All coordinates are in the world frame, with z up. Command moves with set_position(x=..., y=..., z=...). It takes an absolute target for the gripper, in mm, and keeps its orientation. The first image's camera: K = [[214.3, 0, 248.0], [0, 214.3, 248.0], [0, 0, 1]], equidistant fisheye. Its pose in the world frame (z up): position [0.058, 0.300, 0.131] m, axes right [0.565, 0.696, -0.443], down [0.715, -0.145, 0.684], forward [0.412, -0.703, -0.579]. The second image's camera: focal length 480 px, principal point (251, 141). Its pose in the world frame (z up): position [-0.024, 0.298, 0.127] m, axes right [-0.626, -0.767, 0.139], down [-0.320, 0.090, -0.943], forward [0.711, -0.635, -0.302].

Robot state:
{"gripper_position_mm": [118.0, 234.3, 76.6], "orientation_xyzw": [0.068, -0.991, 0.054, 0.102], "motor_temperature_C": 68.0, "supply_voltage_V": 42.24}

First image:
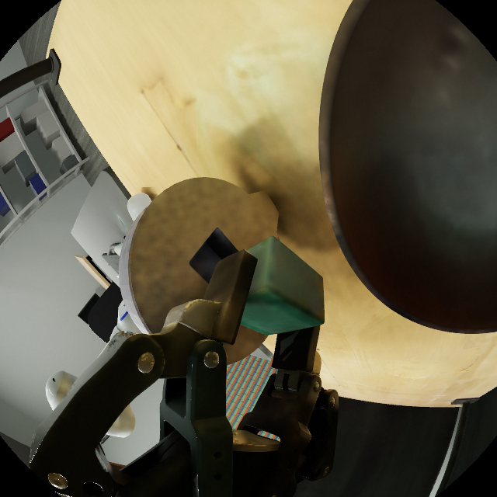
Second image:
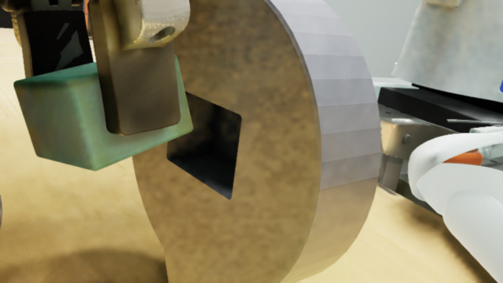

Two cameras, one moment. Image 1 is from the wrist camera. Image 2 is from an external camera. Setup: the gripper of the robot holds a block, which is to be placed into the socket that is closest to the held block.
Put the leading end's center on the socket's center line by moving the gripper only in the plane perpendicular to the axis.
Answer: set_position(x=107.5, y=234.3, z=61.3)
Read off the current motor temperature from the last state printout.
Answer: 68.0 C
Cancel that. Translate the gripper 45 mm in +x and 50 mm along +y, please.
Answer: set_position(x=163.0, y=284.3, z=76.6)
